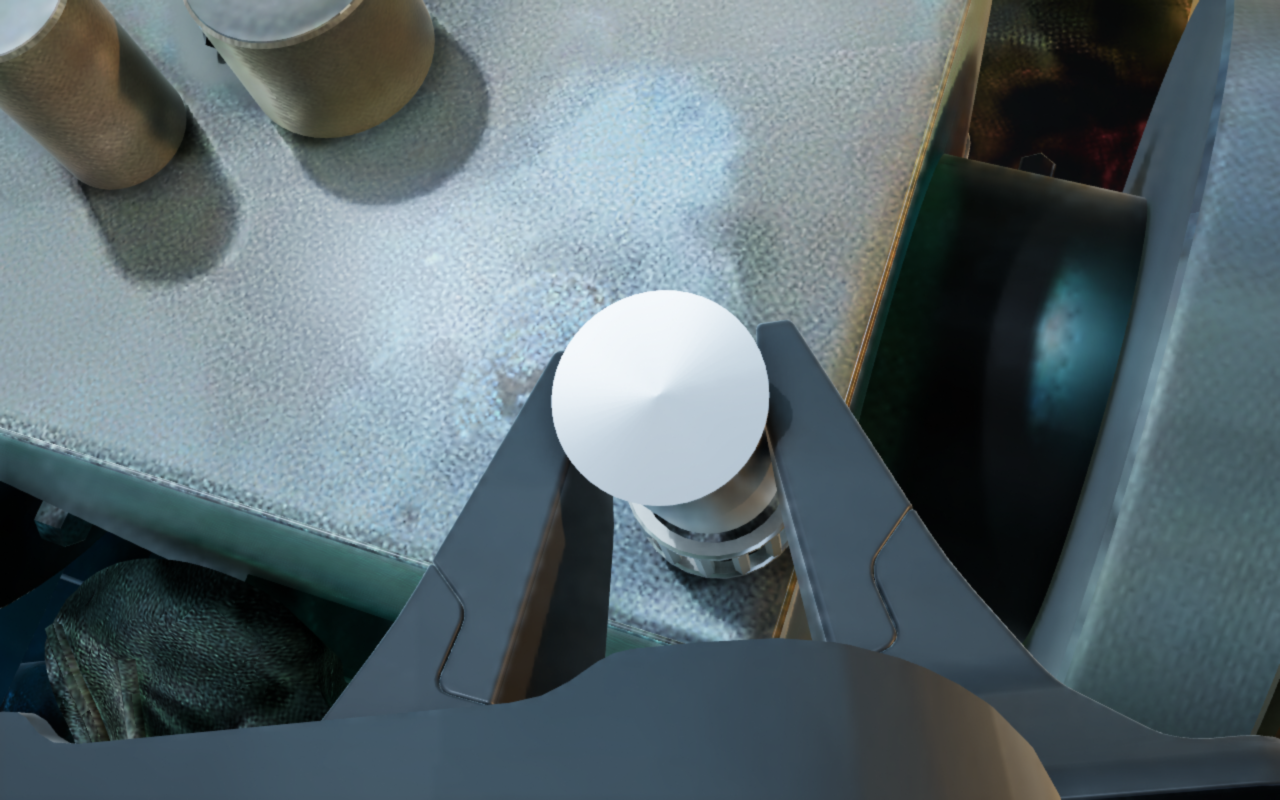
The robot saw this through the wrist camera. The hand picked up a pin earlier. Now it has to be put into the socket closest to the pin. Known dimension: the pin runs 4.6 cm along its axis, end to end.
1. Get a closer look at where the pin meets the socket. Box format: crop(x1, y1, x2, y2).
crop(540, 70, 1070, 600)
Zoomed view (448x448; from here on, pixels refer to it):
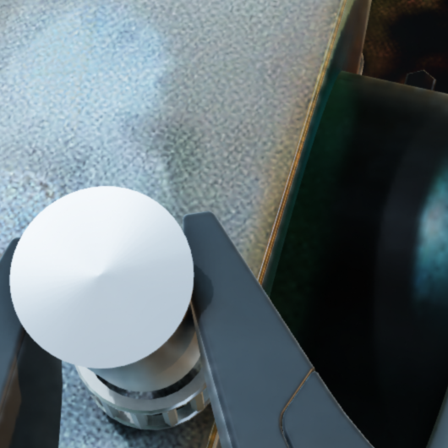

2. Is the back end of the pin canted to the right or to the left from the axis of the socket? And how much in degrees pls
4° left

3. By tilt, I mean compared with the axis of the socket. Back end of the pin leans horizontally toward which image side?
Left

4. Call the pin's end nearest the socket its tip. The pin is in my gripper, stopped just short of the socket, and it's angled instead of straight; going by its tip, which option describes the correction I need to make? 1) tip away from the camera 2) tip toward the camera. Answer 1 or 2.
2

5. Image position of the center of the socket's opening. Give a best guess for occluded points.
(146,337)

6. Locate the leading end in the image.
(143,328)

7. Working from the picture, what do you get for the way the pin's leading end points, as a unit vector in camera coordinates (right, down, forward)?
[0.16, 0.18, 0.97]

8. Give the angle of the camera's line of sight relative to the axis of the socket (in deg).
17

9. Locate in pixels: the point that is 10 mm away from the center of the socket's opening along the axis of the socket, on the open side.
(140,318)

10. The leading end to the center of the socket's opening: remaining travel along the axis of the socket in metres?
0.0060 m

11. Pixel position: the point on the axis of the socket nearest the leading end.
(142,326)

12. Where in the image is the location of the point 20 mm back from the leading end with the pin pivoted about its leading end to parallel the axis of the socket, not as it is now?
(130,286)

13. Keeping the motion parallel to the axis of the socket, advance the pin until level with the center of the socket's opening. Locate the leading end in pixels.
(146,339)
